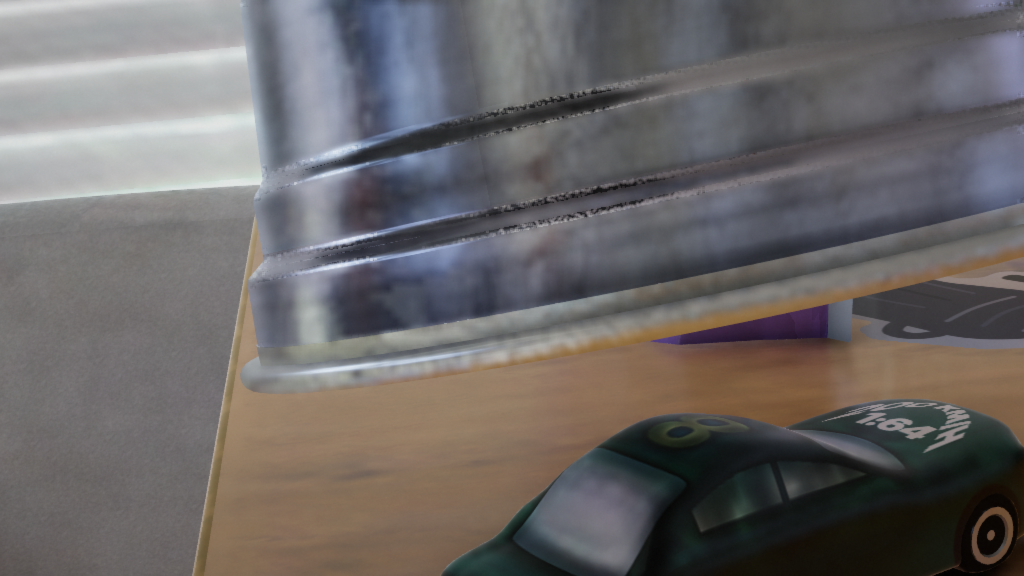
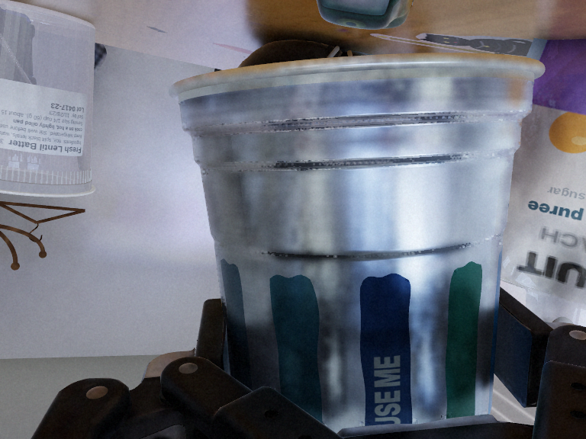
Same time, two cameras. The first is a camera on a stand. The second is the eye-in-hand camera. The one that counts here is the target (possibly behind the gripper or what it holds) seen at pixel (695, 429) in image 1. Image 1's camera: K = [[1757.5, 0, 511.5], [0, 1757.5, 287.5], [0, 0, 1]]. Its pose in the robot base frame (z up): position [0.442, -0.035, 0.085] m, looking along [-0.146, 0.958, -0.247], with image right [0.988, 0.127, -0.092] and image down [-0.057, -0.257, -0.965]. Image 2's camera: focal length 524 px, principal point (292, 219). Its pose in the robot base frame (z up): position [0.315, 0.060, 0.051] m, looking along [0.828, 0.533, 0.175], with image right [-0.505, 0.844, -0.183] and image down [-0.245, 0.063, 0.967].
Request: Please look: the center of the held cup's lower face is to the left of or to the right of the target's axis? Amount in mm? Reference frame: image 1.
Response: 0.5 mm right
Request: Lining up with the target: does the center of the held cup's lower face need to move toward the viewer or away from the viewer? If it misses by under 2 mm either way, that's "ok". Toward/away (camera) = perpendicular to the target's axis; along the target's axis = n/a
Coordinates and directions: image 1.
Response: toward
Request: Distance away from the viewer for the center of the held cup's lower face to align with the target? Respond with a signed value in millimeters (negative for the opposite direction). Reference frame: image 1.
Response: -2.9
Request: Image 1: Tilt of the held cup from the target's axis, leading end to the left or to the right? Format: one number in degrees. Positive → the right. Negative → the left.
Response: +7
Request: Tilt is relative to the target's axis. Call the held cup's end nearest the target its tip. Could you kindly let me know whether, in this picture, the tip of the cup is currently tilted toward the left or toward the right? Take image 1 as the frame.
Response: The tip is tilted toward the right.
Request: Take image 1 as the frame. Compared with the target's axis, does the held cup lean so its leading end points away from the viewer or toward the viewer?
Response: toward
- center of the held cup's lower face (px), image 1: (691, 294)
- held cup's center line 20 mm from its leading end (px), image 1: (653, 109)
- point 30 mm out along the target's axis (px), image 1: (676, 152)
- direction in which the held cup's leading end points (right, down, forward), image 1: [0.20, 0.98, 0.05]
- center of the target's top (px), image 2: (352, 24)
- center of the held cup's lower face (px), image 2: (349, 81)
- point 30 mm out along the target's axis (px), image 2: (330, 138)
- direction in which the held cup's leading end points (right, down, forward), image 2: [-0.05, -0.99, -0.15]
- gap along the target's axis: 14.1 mm
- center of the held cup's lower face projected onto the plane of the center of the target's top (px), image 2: (359, 27)
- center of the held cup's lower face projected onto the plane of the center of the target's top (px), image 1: (699, 419)
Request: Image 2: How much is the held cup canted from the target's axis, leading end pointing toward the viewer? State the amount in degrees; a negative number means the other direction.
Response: 0
